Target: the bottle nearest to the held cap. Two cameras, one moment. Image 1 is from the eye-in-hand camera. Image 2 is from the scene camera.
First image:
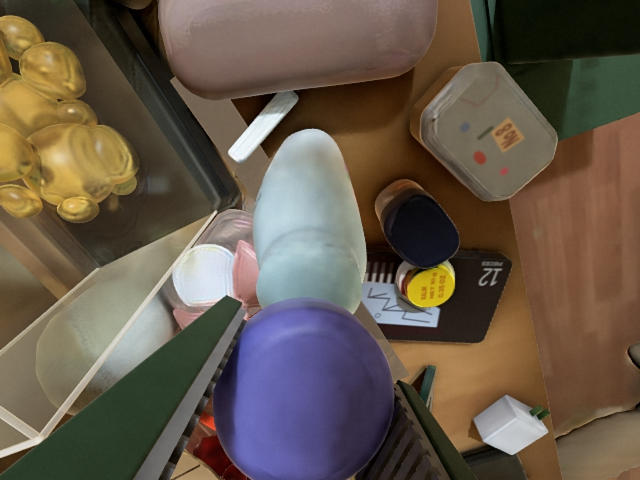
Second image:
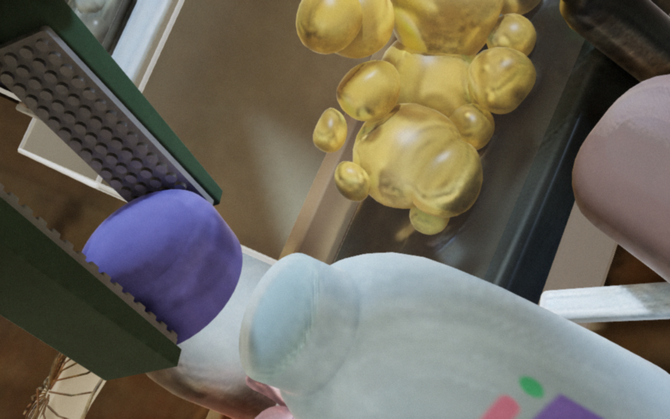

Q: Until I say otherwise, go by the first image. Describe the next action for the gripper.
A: Swing the held cap's rear end 4 degrees left and 27 degrees away from the camera, pivoting on its leading end. Move the held cap 1 mm right and 3 mm toward the camera. Then guide it straight on.
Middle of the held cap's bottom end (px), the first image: (303, 375)
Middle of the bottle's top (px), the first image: (309, 292)
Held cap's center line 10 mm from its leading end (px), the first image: (305, 392)
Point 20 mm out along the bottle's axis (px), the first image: (307, 332)
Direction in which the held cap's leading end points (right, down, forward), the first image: [-0.10, 0.00, 0.99]
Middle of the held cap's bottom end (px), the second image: (171, 283)
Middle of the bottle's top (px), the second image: (278, 315)
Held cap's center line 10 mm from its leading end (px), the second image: (151, 261)
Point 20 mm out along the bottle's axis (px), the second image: (219, 292)
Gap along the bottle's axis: 33 mm
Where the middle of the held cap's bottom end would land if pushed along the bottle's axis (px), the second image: (270, 322)
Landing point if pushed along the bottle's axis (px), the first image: (306, 300)
